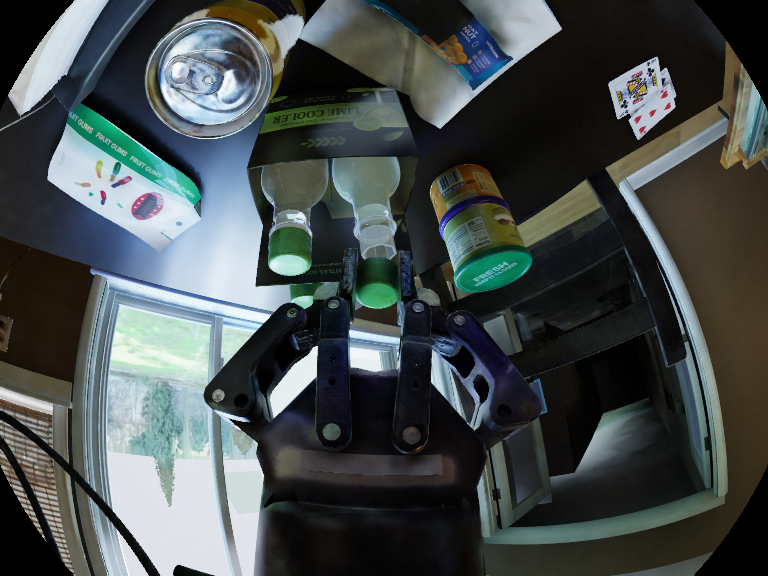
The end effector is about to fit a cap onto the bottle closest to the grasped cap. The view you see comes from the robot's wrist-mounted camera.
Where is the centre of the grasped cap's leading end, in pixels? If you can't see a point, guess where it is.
(377, 272)
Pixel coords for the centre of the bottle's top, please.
(379, 253)
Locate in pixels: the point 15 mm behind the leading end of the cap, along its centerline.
(376, 292)
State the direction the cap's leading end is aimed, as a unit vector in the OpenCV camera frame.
[0.01, -0.75, 0.66]
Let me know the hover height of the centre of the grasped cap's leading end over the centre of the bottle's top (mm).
7.7 mm
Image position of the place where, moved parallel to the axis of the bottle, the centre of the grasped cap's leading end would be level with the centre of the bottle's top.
(376, 261)
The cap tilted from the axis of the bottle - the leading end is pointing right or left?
right
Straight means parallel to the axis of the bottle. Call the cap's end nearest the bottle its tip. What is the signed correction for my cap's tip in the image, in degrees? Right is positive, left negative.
-8°
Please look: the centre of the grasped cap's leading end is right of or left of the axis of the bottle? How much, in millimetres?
left, 2.5 mm
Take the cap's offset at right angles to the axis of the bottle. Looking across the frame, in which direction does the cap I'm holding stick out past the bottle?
To the left.
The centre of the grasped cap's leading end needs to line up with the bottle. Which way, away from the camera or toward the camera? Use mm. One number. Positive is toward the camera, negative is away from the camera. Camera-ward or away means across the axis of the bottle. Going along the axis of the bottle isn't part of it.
7.8
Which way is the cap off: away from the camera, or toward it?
away
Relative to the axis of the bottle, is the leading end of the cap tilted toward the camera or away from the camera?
away
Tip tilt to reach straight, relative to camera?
15° toward the camera.
